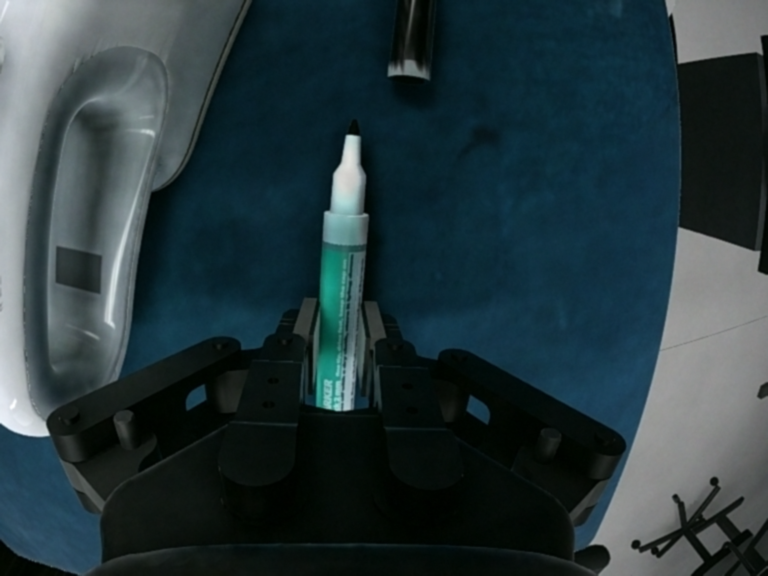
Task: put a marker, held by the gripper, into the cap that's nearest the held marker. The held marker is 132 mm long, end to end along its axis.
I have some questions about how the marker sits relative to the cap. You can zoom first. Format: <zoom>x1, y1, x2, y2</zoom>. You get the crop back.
<zoom>240, 30, 440, 230</zoom>
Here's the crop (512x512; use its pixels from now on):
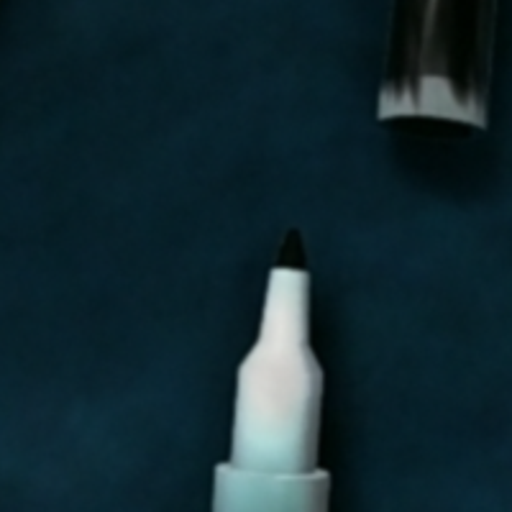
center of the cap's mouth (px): x=431, y=129
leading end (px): x=294, y=229
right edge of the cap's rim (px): x=474, y=134
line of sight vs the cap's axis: 77 degrees
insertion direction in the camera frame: [0.10, -0.95, -0.30]
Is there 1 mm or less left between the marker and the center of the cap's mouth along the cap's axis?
no
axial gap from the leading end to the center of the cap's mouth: 17.7 mm
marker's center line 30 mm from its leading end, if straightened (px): x=275, y=441
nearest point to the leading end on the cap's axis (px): x=419, y=245
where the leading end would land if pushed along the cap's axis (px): x=306, y=108
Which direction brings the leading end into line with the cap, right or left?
right
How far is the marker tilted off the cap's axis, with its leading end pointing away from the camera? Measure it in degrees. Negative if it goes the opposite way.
1
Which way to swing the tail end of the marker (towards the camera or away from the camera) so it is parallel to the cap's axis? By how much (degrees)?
away, 1 degree
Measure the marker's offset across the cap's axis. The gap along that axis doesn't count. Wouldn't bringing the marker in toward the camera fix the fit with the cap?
No
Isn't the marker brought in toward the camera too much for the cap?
Yes
